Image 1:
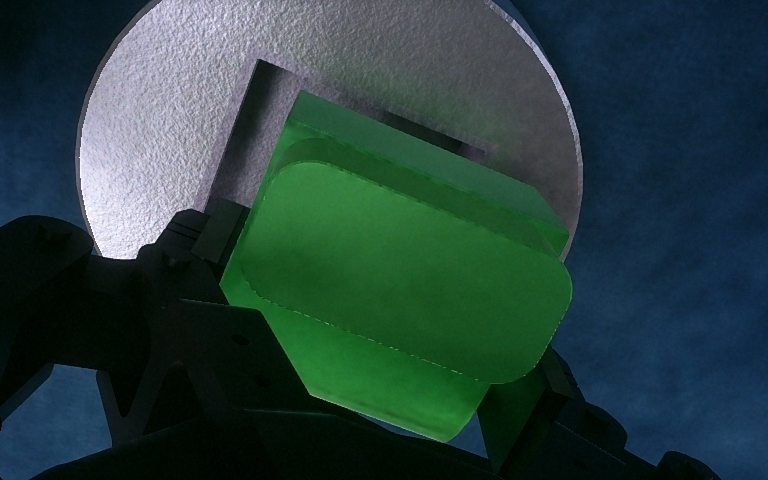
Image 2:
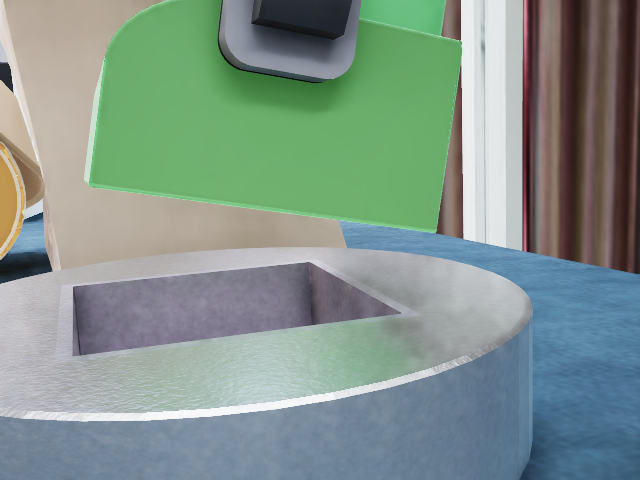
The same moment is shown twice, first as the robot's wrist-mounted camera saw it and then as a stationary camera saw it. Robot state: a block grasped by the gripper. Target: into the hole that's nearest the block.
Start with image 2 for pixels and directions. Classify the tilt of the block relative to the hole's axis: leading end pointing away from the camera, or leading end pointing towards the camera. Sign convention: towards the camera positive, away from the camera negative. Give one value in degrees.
5.1
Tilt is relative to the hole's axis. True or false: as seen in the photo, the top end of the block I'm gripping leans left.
False
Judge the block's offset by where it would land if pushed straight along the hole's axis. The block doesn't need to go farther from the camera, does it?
Yes, it does.
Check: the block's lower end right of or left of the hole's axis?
Right
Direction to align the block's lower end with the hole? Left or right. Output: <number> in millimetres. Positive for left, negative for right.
5.8
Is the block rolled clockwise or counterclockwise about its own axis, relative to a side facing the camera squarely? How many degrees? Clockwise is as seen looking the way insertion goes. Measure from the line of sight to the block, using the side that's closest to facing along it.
Counterclockwise, 12.2°
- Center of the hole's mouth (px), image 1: [329, 205]
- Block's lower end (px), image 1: [370, 251]
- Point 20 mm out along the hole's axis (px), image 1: [324, 243]
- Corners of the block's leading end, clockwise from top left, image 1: [300, 88], [536, 187], [432, 394], [211, 312]
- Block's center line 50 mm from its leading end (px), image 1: [374, 339]
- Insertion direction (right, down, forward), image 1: [0.01, -0.52, 0.86]
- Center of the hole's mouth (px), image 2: [218, 298]
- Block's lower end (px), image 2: [238, 204]
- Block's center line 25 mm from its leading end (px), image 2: [254, 86]
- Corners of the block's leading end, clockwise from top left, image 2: [83, 181], [329, 214], [437, 233], [88, 187]
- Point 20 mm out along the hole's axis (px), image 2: [212, 211]
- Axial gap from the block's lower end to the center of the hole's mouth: 22.4 mm
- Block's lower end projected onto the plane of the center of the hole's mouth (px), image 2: [245, 307]
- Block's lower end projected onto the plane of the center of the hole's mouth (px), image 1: [372, 208]
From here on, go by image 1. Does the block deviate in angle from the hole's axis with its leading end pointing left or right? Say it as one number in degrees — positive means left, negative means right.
0.9
